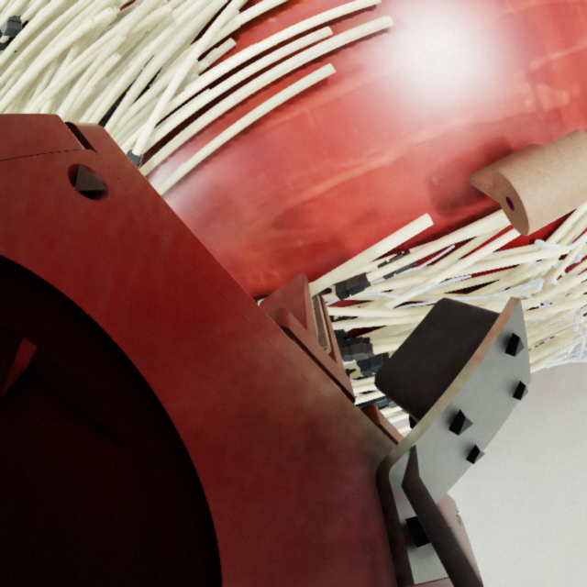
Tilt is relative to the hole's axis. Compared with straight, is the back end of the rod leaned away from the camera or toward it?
Toward the camera

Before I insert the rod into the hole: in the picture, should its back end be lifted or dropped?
Lifted

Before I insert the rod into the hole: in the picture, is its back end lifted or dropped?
Dropped

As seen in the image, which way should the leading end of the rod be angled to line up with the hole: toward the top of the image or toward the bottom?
bottom

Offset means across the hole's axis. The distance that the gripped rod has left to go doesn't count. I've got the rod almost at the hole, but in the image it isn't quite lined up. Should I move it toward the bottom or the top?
bottom

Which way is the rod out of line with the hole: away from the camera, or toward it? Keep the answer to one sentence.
It is out of line toward the camera.
